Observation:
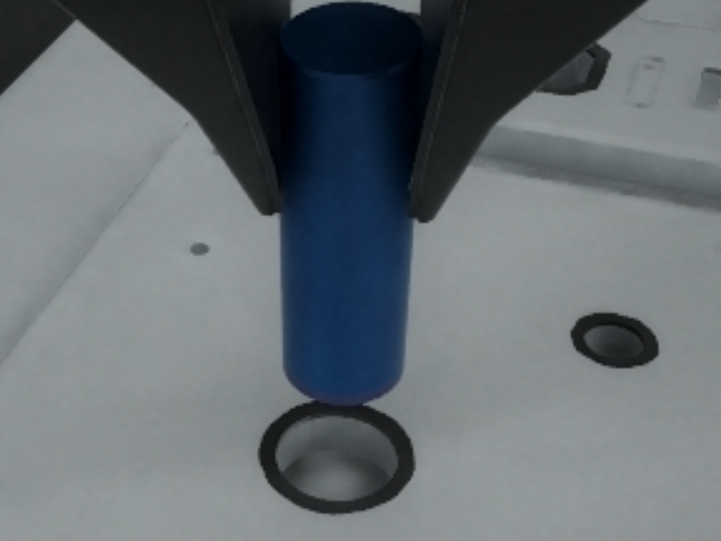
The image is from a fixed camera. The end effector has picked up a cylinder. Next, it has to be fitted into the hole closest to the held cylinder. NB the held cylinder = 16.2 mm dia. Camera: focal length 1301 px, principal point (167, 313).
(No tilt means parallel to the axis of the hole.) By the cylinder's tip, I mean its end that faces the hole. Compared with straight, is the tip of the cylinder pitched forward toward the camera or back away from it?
The tip is pitched back away from the camera.
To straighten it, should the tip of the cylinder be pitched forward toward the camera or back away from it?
The tip should be pitched forward toward the camera.
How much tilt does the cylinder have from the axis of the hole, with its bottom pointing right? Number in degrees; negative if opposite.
1
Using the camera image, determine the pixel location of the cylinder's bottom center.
(343, 364)
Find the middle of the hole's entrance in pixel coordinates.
(336, 454)
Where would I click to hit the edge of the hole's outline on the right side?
(398, 458)
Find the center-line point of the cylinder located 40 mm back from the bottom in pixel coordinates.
(348, 112)
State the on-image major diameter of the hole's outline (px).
123 px
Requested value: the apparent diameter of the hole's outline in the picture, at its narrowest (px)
88 px
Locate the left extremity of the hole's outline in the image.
(275, 451)
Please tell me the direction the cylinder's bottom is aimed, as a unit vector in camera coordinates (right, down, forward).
[0.08, 0.73, 0.68]
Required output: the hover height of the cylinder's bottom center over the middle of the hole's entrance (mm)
17 mm
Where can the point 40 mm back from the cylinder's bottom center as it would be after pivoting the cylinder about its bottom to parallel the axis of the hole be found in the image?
(353, 104)
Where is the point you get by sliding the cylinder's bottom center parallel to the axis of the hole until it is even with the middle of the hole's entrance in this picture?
(339, 450)
